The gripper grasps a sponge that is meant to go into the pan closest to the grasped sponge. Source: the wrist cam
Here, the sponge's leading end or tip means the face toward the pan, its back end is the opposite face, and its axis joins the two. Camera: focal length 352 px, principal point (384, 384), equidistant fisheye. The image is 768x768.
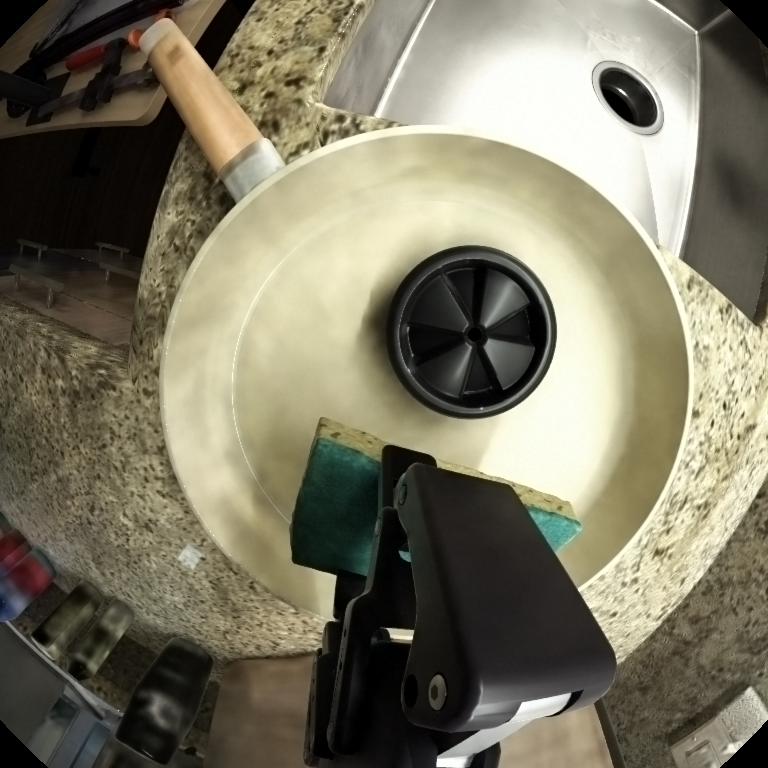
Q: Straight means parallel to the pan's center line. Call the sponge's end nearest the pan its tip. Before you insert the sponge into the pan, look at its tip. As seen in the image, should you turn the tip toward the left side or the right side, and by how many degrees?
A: The left side, 4.8 degrees
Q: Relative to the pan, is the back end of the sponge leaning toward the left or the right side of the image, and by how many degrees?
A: Toward the left side, 4.8 degrees
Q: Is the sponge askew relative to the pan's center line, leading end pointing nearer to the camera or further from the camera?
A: Nearer
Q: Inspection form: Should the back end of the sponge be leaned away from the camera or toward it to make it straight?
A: The back end should be leaned 6.7° toward the camera.
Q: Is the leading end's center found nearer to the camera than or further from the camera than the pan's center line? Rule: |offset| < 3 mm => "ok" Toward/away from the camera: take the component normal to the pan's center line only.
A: Further
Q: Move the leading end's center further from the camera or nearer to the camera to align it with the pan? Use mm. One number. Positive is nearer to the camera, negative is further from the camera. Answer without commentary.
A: 26.5
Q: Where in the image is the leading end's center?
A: (424, 519)
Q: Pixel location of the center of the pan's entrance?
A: (439, 456)
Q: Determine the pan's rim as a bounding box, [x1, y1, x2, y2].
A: [165, 133, 689, 637]
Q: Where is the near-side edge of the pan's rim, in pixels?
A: (395, 134)
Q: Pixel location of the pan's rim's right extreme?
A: (687, 412)
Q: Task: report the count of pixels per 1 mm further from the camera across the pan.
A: 2.0
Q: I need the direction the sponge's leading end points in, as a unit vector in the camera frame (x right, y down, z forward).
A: [0.13, -0.38, 0.92]
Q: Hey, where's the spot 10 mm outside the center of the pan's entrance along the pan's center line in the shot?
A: (441, 467)
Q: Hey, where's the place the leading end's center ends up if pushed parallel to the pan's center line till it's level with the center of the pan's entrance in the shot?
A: (423, 506)
